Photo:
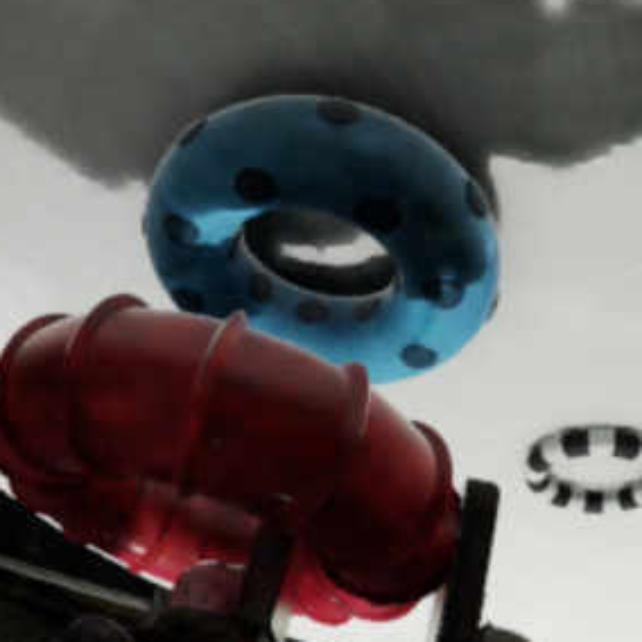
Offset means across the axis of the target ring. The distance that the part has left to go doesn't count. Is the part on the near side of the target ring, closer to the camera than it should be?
Yes
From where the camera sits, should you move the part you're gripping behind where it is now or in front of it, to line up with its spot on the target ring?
Behind
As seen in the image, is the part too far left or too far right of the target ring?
Too far left
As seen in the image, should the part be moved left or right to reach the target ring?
Right
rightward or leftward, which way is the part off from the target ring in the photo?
leftward
